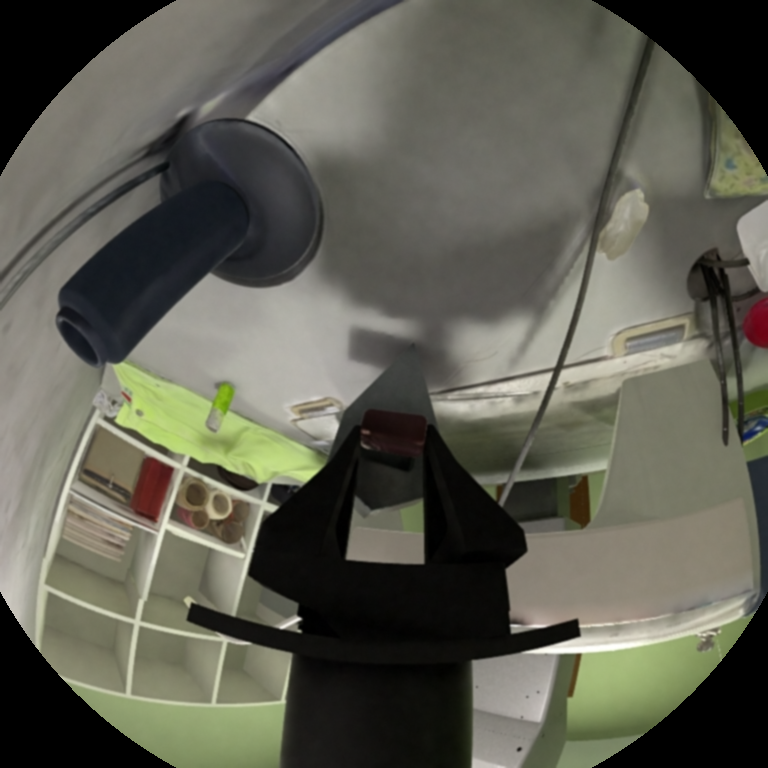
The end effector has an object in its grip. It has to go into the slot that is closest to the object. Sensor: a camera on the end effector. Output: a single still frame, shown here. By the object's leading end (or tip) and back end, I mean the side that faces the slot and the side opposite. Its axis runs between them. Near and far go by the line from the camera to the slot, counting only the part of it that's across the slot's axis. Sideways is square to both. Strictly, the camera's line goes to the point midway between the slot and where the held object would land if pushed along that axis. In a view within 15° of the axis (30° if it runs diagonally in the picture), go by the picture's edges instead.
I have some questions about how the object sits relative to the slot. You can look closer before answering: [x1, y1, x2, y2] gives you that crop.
[320, 390, 420, 490]
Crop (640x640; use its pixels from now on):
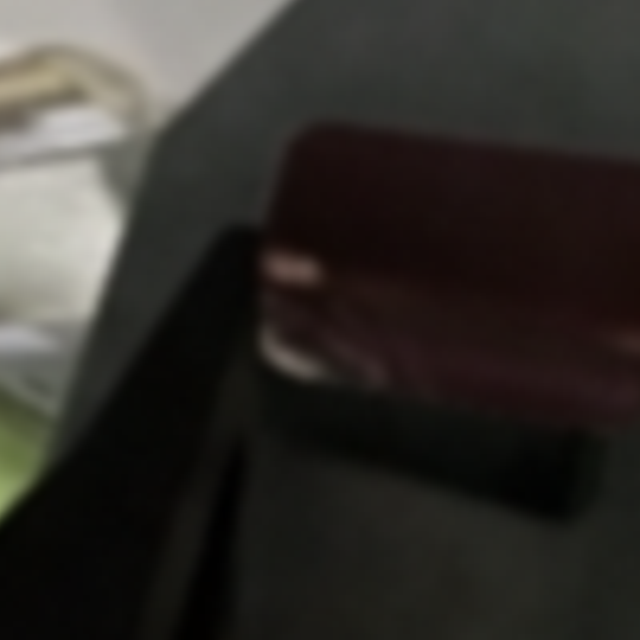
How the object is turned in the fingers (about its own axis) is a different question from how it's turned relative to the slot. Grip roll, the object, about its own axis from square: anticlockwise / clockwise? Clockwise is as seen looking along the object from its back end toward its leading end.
Clockwise
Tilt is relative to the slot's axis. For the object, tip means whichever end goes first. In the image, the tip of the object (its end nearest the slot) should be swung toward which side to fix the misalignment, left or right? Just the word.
left
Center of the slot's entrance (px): [427, 399]
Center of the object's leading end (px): [466, 331]
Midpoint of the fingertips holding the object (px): [469, 278]
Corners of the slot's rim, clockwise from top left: [268, 265], [625, 368], [591, 532], [219, 427]
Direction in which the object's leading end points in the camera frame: [0.11, 0.55, 0.83]
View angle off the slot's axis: 22°
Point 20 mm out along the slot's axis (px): [473, 319]
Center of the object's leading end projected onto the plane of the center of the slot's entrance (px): [430, 396]
